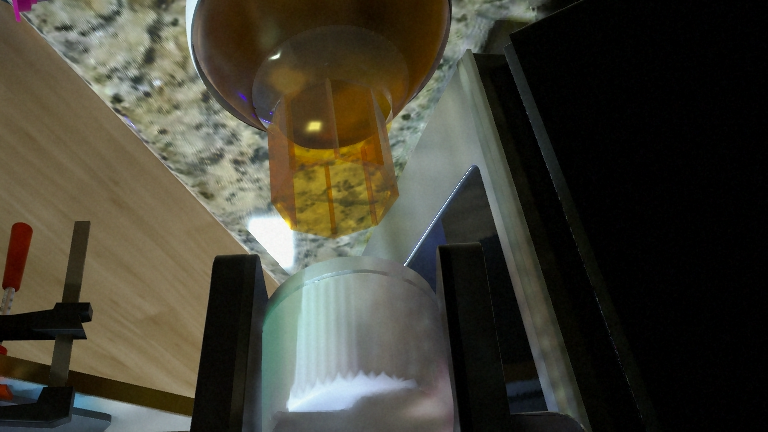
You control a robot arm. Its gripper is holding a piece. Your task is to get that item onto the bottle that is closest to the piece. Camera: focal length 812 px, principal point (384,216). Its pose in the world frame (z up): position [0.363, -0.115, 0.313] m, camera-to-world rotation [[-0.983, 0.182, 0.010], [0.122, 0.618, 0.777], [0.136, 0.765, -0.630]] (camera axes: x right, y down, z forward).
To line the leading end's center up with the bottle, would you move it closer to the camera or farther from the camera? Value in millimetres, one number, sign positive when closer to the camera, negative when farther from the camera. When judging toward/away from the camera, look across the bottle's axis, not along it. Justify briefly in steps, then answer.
Leading end at (351,321), bottle at (336,199)
Gap along the axis ≈ 32.7 mm
Pushed straight on, it lands at (333,180)
Its miss has a component of 19.4 px closer to the camera
Scale that way ≈ 3.32 px/mm
Offset = 19.4 / 3.32 = 5.8 mm
Answer: -5.8

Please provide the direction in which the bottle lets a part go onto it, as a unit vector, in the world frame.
[0.00, 0.00, -1.00]

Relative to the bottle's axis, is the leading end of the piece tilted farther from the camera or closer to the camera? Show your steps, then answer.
Leading end at (351,321)
20 mm back along its center line: (362,418)
If it were straight, that would be at (365,429)
The difference has a component of 9.9 px closer to the camera
At about 2.83 px/mm, that's 9.9 / 2.83 = 3.5 mm
Its back end leans asin(3.5 / 20) = 10° that way, so its leading end points farther from the camera
Answer: Farther

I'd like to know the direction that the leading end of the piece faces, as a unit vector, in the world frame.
[0.00, 0.18, -0.98]

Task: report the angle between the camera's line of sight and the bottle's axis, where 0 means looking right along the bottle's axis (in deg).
49°
